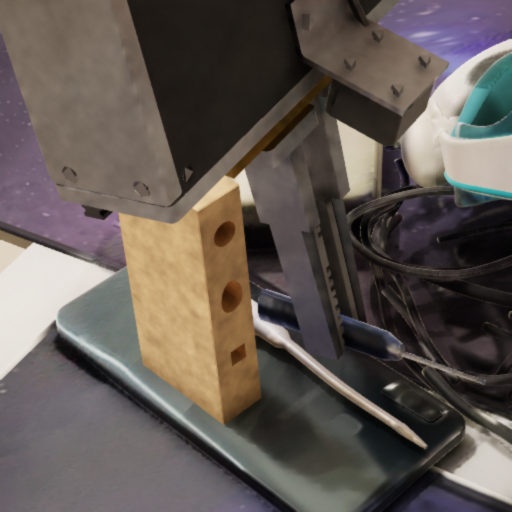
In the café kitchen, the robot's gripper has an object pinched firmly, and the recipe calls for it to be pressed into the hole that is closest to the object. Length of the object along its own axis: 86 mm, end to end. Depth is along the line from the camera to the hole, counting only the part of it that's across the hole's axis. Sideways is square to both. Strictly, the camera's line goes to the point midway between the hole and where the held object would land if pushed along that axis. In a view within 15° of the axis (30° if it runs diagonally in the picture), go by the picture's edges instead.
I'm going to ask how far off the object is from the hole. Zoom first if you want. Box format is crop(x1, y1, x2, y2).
crop(160, 220, 360, 420)
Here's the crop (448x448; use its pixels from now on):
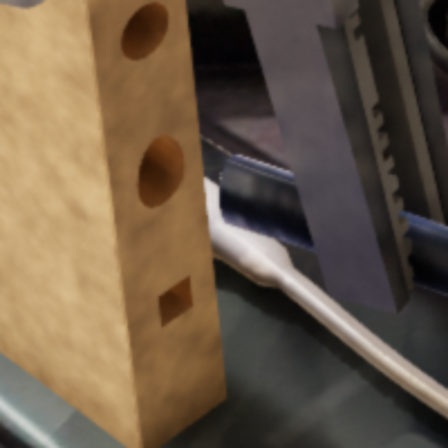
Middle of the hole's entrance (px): [160, 170]
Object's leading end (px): [230, 187]
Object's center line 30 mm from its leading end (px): [397, 244]
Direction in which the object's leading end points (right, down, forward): [-0.84, -0.27, 0.47]
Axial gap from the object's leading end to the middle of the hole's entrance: 17.0 mm
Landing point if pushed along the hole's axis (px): [155, 138]

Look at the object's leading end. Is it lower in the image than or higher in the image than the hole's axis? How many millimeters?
Higher, 3.8 mm

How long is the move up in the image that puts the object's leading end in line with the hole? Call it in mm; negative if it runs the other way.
-3.8

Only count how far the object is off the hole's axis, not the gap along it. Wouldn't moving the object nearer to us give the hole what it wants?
No

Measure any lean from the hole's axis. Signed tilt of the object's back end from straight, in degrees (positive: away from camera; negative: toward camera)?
+7°

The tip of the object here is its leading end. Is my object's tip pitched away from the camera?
No.

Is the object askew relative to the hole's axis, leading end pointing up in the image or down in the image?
Down

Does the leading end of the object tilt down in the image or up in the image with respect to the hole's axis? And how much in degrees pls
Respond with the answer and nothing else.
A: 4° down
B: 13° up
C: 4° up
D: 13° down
D
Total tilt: 15°
